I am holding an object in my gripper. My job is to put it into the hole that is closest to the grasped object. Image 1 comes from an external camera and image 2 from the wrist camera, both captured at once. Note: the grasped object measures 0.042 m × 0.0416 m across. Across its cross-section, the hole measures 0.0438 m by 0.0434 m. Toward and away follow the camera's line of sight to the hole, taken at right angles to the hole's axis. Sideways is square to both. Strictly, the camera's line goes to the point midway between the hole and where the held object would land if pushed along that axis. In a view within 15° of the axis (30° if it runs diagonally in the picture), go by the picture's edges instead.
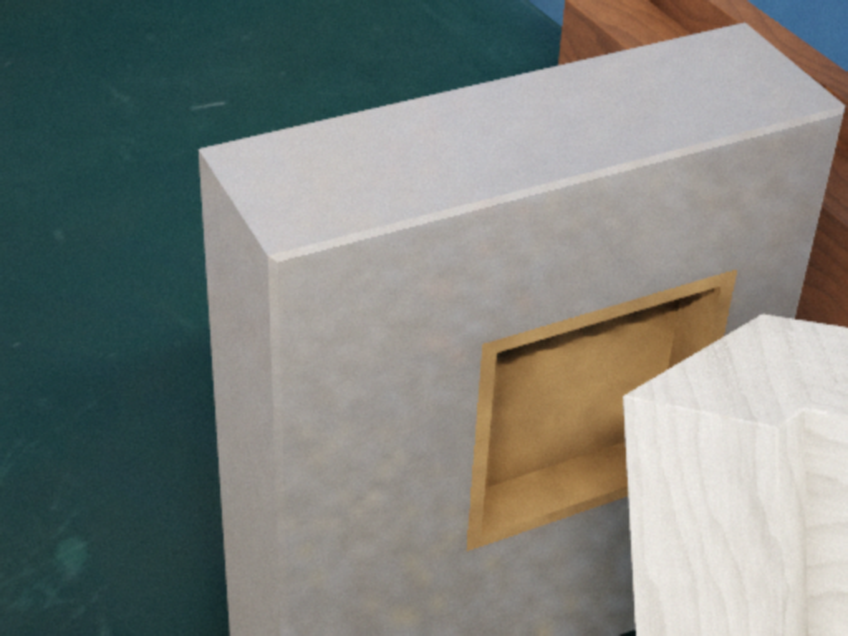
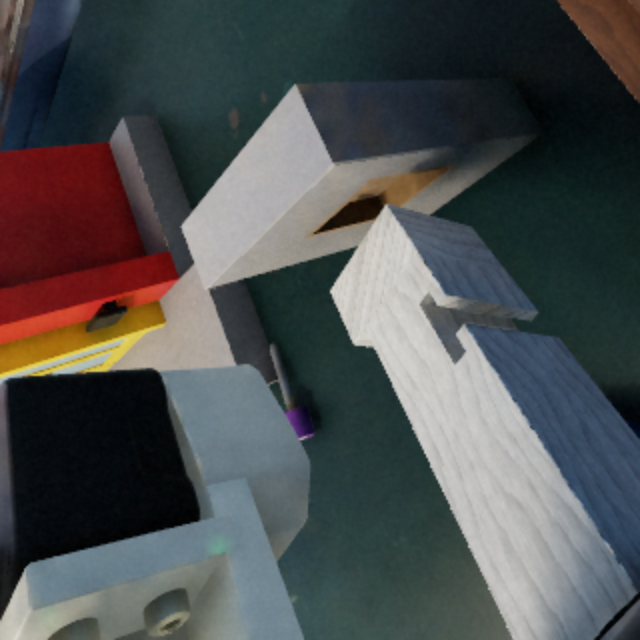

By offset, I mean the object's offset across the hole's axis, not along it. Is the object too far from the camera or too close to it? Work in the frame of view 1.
Too close to the camera, by 4.2 mm.

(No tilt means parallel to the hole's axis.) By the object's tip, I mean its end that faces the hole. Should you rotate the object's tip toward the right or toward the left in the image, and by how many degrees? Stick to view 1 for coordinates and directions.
Toward the right, 32°

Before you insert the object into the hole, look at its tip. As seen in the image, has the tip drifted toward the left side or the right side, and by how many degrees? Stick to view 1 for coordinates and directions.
The left side, 32 degrees

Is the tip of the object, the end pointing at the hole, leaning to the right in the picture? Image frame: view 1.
No

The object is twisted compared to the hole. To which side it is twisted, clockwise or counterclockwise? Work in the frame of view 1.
Clockwise

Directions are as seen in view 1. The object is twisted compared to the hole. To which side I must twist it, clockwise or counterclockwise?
Counterclockwise

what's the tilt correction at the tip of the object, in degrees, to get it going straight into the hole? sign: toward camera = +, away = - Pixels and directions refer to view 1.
+3°

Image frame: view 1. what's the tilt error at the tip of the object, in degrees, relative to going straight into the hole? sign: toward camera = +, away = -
-3°

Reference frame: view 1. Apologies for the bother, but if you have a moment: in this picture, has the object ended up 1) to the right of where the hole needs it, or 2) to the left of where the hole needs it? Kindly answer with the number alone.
1

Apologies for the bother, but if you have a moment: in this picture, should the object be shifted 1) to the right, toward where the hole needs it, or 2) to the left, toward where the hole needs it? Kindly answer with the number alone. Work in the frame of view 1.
2
